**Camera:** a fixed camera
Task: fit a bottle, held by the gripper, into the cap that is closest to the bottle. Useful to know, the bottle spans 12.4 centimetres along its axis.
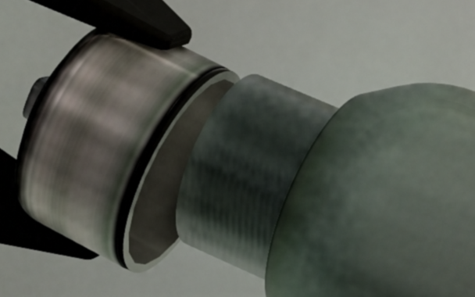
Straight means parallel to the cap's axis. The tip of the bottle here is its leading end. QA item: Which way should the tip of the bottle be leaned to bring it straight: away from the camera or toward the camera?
The tip should be leaned 3° toward the camera.
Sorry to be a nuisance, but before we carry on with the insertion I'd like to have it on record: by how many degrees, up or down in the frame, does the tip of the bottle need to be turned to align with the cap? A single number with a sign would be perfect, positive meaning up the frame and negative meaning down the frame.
+3°
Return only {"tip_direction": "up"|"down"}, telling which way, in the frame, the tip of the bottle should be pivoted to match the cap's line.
{"tip_direction": "up"}
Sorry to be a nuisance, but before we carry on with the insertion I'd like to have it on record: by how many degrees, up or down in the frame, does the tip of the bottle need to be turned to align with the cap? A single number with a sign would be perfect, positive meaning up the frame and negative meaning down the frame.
+3°
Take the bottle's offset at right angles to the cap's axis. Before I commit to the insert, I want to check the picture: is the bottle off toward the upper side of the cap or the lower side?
It's off toward the upper side in the picture.
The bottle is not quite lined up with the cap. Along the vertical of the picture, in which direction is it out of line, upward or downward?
Upward
